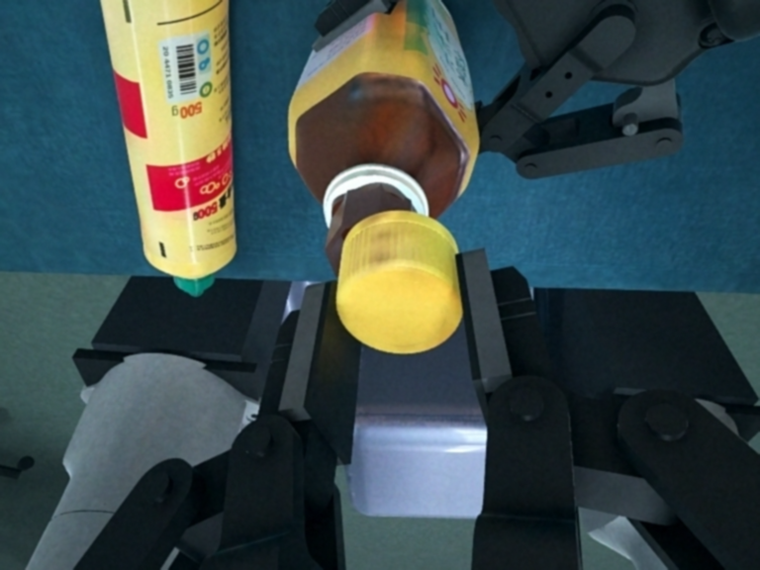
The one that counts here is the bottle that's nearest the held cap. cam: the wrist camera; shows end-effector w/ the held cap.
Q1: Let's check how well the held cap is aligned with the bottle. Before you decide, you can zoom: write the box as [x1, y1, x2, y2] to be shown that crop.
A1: [270, 150, 530, 410]
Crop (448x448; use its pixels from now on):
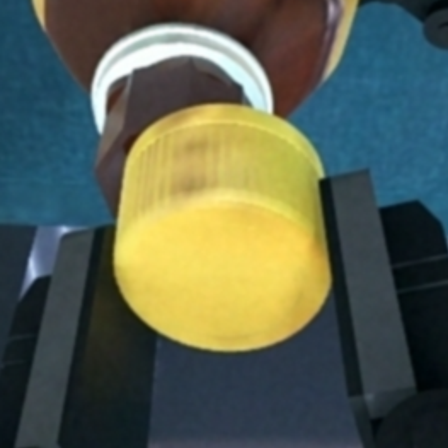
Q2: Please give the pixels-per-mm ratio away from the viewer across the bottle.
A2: 5.2
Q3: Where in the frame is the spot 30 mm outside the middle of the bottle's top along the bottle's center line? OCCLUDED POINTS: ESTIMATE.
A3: [161, 334]
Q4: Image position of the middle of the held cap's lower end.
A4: [221, 188]
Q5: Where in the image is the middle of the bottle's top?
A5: [174, 183]
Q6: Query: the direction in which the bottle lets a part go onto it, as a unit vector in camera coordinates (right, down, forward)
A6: [0.04, -0.67, 0.74]
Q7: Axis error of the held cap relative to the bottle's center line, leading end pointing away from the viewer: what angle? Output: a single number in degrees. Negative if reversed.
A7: 0
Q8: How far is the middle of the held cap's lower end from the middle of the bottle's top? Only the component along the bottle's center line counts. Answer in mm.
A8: 3.2 mm
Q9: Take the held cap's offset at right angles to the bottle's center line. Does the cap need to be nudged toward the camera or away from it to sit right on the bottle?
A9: Away from it
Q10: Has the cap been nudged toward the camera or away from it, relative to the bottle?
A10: Toward it
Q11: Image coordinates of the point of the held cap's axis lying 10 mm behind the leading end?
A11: [220, 234]
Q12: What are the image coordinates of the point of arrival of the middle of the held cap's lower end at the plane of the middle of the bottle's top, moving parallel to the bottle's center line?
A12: [222, 174]
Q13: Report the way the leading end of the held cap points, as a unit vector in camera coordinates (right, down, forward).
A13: [0.04, -0.68, 0.74]
